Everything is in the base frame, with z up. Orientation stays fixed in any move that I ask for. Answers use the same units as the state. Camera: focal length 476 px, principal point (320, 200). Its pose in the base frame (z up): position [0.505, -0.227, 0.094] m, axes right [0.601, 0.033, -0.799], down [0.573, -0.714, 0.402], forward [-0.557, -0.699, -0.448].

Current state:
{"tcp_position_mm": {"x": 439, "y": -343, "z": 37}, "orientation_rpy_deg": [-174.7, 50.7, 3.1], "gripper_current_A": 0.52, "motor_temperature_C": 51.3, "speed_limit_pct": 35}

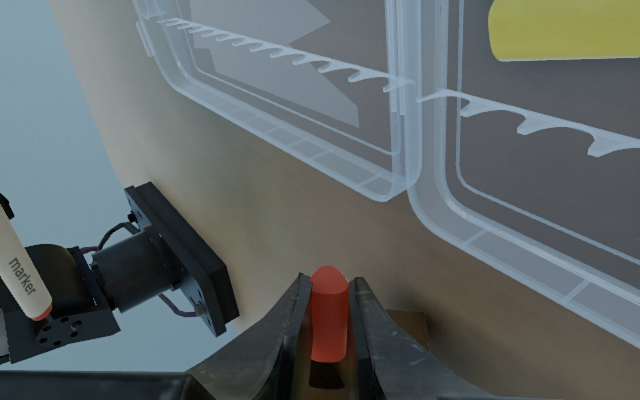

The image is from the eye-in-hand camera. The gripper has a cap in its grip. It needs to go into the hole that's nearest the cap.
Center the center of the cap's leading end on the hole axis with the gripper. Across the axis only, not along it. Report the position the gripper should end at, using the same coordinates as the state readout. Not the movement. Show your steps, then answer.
Now at {"x": 439, "y": -343, "z": 37}
Move by {"x": 3, "y": 0, "z": 1}
x: 439 + 3 = 442
y: -343 + 0 = -343
z: 37 + 1 = 38
Answer: {"x": 442, "y": -343, "z": 38}
